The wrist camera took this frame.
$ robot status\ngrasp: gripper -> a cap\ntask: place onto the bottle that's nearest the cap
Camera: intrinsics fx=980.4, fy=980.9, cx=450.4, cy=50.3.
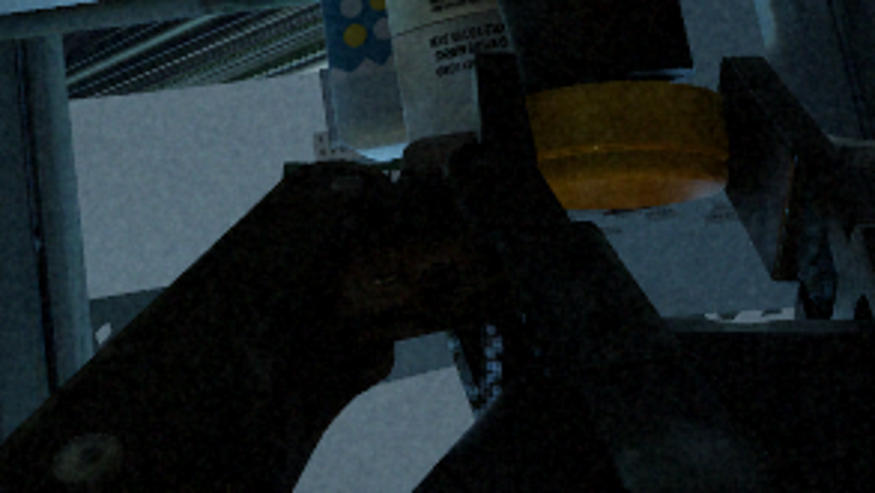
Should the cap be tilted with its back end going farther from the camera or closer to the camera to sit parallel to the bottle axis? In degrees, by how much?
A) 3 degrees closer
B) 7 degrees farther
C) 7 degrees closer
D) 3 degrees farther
B

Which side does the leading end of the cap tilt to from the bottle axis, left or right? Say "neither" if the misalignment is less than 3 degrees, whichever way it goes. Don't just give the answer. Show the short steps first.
Leading end at [609, 110]
10 mm back along its center line: [613, 165]
If it were straight, that would be at [620, 165]
The difference has a component of 6.5 px left
At about 5.71 px/mm, that's 6.5 / 5.71 = 1.1 mm
Its back end leans asin(1.1 / 10) = 6° that way, so its leading end points right
Answer: right
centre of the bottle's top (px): [607, 90]
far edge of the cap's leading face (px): [612, 133]
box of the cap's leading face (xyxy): [497, 81, 724, 134]
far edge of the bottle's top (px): [608, 100]
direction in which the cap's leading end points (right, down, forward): [-0.03, -0.96, 0.29]
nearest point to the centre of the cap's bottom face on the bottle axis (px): [611, 110]
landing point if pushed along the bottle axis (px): [605, 90]
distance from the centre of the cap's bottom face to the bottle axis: 0.4 mm
